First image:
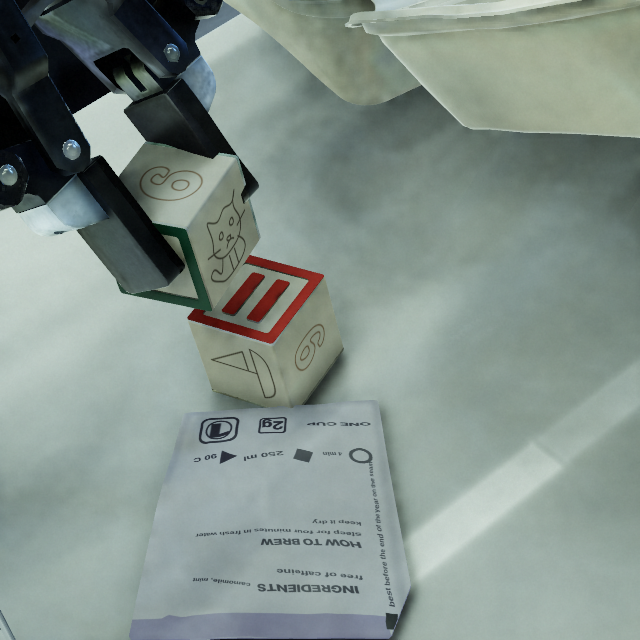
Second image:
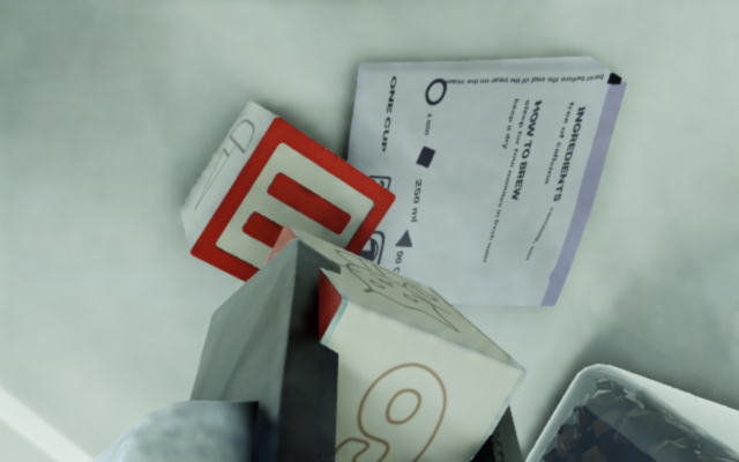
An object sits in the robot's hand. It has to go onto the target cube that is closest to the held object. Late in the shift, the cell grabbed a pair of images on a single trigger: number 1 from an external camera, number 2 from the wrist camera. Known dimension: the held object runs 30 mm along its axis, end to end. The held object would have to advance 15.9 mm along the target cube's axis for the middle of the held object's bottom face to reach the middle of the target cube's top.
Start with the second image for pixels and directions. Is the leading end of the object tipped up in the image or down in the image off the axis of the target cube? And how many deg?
Down, 0.9°

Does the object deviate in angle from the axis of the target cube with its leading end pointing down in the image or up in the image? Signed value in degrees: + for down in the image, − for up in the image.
0.9

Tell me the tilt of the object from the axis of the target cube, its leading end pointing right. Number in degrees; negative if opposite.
0.0

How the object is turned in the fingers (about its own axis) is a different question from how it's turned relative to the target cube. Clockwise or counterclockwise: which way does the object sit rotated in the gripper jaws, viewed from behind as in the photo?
Counterclockwise

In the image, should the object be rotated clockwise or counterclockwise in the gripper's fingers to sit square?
clockwise

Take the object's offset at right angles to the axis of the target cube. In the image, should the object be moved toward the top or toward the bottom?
Top

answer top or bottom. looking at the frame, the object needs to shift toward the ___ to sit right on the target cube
top

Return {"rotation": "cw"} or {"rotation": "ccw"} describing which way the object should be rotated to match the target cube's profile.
{"rotation": "cw"}

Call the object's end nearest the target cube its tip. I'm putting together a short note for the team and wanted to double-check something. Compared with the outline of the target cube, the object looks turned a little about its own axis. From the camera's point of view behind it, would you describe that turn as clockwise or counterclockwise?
Counterclockwise
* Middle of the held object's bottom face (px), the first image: [191, 265]
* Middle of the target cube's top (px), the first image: [255, 295]
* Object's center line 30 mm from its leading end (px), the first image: [164, 183]
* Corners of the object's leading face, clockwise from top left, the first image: [171, 222], [261, 238], [212, 312], [120, 293]
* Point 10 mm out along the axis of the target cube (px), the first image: [247, 270]
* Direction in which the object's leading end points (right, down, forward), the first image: [0.18, 0.70, 0.69]
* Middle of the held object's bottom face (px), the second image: [322, 331]
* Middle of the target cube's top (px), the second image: [298, 224]
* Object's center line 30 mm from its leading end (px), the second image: [388, 439]
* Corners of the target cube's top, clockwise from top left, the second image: [276, 114], [399, 196], [317, 319], [187, 255]
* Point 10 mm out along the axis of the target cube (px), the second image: [312, 241]
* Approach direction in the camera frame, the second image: [-0.35, -0.31, 0.89]
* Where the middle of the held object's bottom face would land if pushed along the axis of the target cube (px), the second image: [300, 294]
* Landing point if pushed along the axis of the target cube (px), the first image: [205, 306]

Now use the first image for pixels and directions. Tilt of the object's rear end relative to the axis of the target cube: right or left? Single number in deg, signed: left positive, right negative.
-0.9

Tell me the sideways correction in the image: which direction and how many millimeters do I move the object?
Right, 14.3 mm

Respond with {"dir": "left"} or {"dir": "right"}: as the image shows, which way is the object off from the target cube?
{"dir": "left"}
